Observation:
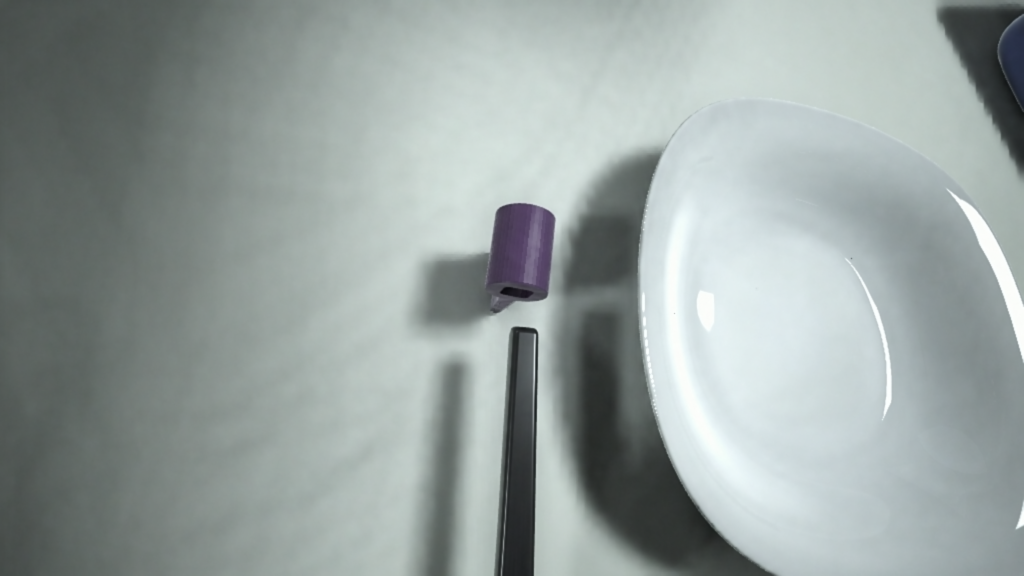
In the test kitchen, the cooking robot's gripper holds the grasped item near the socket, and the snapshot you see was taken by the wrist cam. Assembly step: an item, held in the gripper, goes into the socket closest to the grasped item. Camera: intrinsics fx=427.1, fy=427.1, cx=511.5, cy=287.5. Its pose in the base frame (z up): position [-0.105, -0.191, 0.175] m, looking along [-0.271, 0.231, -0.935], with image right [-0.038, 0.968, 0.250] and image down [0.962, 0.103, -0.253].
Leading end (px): (523, 327)
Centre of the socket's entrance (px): (516, 292)
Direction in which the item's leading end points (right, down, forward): [0.05, -0.96, 0.27]
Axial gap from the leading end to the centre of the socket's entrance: 11.3 mm
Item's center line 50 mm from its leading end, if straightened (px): (506, 482)
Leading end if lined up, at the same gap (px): (512, 324)
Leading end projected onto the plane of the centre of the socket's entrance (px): (527, 296)
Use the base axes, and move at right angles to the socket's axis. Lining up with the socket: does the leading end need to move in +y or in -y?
-y
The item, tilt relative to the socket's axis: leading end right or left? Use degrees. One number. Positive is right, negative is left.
-3.7
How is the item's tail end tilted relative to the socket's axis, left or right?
Right
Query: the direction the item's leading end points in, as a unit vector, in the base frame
[-1.00, 0.01, 0.00]
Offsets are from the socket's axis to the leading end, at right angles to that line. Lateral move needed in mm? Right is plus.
-4.0 mm
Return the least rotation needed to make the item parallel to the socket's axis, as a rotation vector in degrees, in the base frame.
[0, 0, -4]
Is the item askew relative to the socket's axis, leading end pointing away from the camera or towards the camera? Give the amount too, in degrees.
Towards, 1.2 degrees
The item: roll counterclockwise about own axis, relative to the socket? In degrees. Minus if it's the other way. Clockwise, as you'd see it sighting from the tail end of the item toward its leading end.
2.3
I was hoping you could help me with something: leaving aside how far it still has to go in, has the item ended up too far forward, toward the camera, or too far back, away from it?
back
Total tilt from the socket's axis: 3.9 degrees
